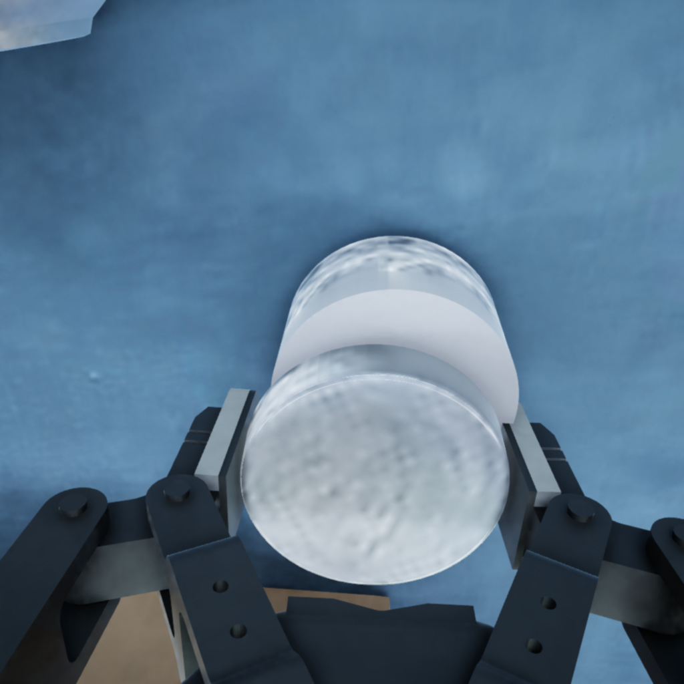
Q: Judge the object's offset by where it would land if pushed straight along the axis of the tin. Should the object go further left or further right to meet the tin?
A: right
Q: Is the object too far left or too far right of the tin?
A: left
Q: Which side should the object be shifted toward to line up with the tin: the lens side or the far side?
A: the lens side
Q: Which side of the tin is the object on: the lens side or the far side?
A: the far side
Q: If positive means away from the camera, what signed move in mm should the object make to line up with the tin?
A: -13.1 mm
